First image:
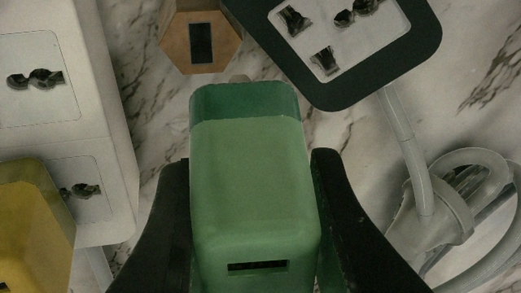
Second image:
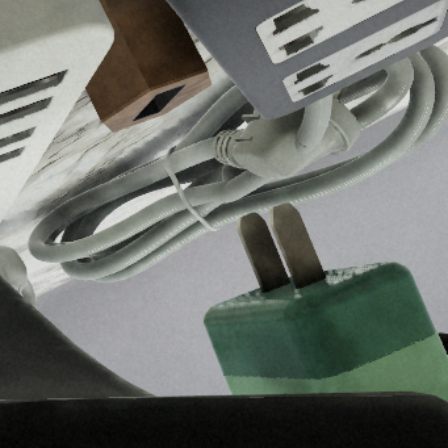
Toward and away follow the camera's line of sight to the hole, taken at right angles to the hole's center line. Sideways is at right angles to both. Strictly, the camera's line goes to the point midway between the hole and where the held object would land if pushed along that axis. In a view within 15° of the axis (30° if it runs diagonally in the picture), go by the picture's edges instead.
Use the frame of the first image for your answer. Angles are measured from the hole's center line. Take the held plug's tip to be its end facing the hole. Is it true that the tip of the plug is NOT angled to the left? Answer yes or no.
yes

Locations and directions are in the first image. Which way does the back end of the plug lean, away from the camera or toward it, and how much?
Away from the camera, 7 degrees.

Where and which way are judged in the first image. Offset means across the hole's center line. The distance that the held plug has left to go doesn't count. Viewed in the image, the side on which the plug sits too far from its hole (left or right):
Right

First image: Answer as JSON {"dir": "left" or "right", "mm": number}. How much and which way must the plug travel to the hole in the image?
{"dir": "left", "mm": 9.9}

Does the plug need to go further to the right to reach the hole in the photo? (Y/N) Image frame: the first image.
N
